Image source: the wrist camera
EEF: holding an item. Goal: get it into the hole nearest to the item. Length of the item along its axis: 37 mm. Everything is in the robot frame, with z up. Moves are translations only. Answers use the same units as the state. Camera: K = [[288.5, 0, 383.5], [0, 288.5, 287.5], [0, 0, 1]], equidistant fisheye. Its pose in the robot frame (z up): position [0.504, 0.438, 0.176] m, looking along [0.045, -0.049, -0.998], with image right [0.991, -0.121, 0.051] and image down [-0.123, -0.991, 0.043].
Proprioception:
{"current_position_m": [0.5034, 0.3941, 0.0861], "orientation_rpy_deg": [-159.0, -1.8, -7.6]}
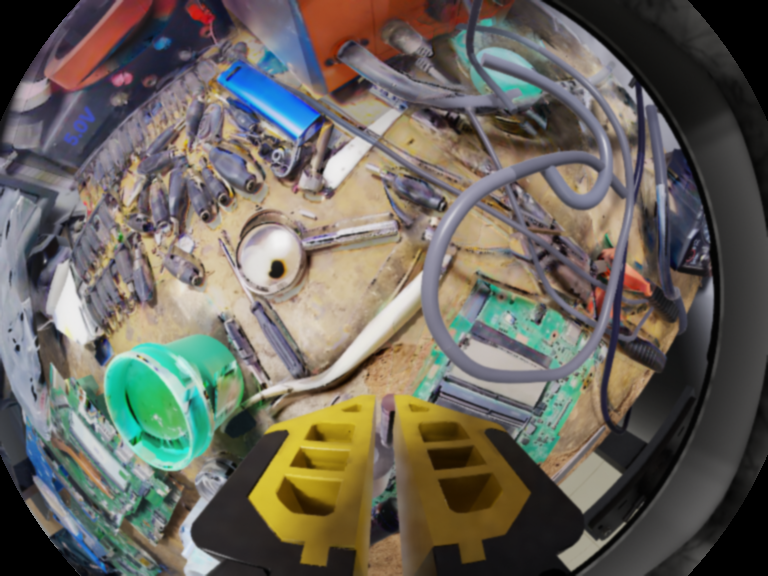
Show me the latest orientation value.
[-159.0, -1.8, -7.6]
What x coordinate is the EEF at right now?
0.5034 m
